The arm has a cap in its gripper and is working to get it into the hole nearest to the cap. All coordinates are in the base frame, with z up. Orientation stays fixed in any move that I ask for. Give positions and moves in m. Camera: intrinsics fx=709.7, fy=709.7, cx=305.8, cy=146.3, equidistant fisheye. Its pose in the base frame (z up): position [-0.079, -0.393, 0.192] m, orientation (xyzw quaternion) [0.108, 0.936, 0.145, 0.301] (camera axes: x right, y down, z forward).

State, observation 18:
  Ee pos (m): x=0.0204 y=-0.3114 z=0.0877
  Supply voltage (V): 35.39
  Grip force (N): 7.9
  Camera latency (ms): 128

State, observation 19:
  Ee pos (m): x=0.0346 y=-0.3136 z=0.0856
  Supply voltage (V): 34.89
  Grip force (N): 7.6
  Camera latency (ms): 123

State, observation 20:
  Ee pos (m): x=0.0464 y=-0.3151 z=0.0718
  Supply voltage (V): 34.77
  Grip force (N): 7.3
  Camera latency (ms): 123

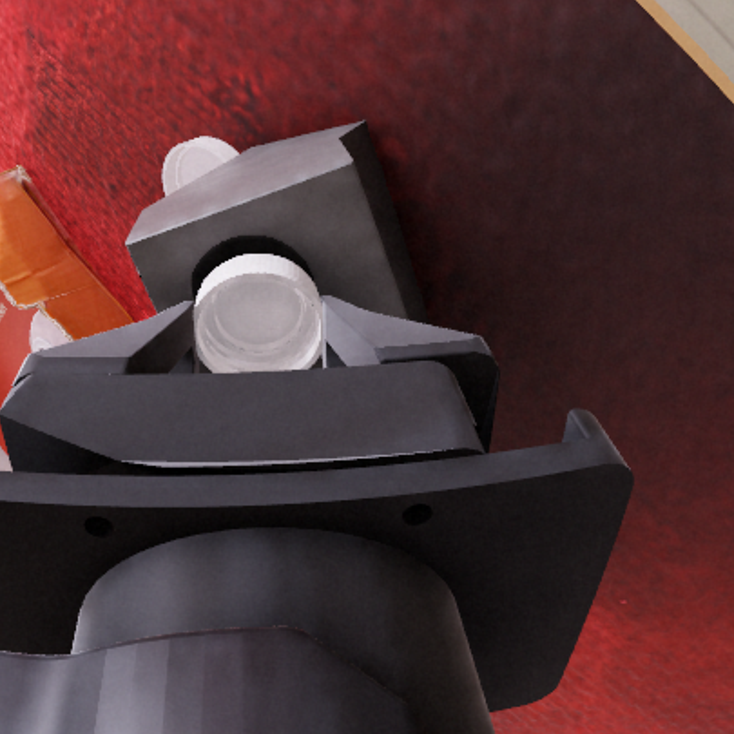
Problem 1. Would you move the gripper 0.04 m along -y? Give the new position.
x=0.0464 y=-0.3551 z=0.0718
